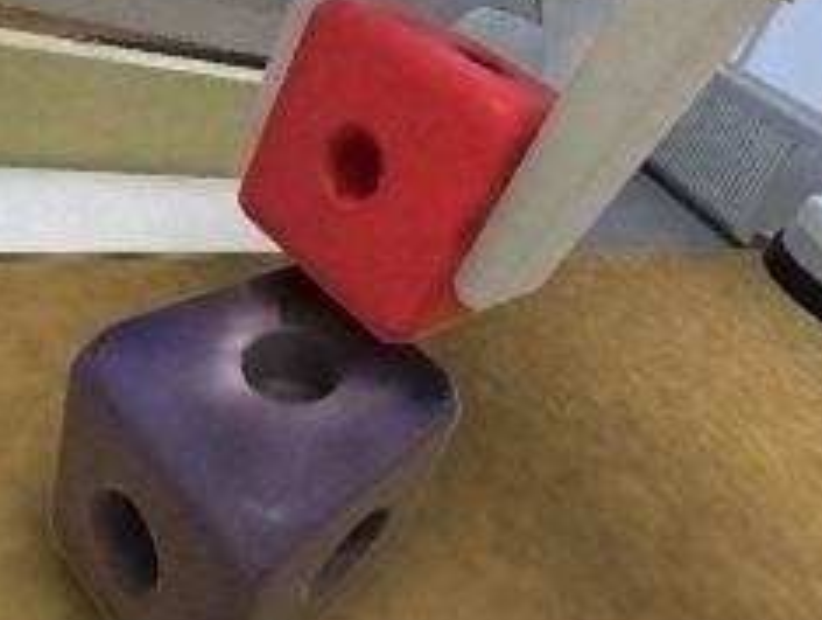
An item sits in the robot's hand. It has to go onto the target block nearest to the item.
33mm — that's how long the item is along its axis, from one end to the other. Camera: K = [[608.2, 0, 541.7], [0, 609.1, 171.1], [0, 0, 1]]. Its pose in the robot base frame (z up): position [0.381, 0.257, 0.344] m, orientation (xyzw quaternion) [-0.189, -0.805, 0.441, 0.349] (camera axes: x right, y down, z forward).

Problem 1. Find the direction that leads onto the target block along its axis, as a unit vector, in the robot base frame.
[0.00, 0.00, -1.00]

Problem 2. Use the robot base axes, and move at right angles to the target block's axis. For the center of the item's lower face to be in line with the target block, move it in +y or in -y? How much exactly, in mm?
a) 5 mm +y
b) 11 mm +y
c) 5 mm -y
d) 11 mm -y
b

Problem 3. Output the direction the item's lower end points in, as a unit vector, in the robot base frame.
[0.14, 0.04, -0.99]

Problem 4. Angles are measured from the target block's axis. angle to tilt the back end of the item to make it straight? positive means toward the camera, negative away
+7°

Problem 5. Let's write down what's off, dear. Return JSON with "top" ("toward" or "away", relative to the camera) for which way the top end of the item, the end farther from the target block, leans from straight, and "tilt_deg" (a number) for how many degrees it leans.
{"top": "away", "tilt_deg": 7}

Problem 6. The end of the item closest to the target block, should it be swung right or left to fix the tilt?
It should be swung right.

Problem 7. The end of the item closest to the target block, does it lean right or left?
It leans left.

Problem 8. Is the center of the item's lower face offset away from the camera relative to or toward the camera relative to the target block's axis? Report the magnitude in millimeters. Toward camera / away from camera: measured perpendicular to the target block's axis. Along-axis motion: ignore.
away, 19 mm

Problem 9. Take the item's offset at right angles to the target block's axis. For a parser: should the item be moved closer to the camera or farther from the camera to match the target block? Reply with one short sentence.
It should be moved closer to the camera.

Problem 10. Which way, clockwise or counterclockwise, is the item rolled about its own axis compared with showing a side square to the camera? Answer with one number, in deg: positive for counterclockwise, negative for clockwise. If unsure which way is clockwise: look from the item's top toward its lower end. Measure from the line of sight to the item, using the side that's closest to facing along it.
-32

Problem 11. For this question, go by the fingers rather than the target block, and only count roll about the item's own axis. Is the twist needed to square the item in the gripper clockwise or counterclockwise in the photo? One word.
counterclockwise

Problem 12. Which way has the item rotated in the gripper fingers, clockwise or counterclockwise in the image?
Clockwise

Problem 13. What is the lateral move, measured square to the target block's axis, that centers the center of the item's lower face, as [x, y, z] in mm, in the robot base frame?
[17.0, 11.5, 0.0]

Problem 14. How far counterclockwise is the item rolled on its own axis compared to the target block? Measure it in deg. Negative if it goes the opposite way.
-1

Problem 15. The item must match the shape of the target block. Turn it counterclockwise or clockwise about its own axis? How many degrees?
counterclockwise, 1°
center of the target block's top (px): (296, 361)
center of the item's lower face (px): (385, 259)
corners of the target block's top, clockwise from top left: (73, 329), (317, 250), (474, 387), (259, 553)
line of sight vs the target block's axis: 45°
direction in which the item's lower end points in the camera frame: [-0.47, 0.85, 0.24]
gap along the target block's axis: 5 mm
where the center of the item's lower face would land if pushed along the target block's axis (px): (376, 283)
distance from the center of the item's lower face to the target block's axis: 20 mm
